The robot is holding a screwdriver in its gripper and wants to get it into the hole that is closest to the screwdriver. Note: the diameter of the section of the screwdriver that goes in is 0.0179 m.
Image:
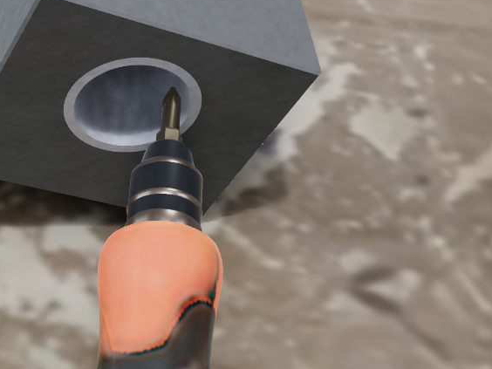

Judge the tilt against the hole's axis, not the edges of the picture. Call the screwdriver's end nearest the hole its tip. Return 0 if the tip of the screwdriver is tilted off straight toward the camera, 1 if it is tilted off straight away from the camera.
0

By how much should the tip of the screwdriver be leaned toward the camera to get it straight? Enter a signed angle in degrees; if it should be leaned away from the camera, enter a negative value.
-2°

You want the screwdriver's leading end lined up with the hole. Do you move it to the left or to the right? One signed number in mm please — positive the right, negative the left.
-6.9

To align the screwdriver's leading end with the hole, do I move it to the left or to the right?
Left

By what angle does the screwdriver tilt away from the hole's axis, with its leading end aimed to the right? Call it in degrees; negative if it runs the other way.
10

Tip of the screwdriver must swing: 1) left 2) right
1

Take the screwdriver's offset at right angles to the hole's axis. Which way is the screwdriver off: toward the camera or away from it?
Toward the camera, 3.4 mm.

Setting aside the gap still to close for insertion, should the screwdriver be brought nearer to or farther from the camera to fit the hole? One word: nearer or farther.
farther

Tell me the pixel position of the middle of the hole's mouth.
[133, 106]

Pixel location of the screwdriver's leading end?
[172, 88]

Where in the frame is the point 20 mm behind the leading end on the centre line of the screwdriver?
[166, 188]

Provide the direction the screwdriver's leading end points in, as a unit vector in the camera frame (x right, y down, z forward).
[0.05, -0.80, 0.60]

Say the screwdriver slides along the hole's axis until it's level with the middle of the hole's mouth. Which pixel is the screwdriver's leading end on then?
[172, 86]
